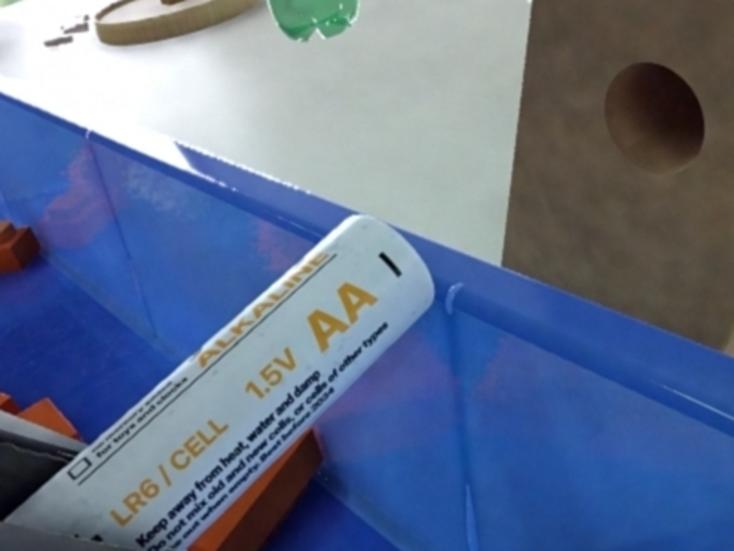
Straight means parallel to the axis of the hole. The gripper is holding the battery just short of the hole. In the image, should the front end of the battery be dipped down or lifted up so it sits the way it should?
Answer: down
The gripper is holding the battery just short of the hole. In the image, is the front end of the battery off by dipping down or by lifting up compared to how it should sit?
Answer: up
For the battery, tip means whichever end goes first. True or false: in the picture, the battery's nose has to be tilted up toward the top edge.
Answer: False
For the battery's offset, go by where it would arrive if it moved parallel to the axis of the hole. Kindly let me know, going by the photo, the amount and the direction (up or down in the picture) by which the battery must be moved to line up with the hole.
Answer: Down, 2.1 mm
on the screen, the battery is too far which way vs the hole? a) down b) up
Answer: b
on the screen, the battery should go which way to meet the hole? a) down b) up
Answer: a
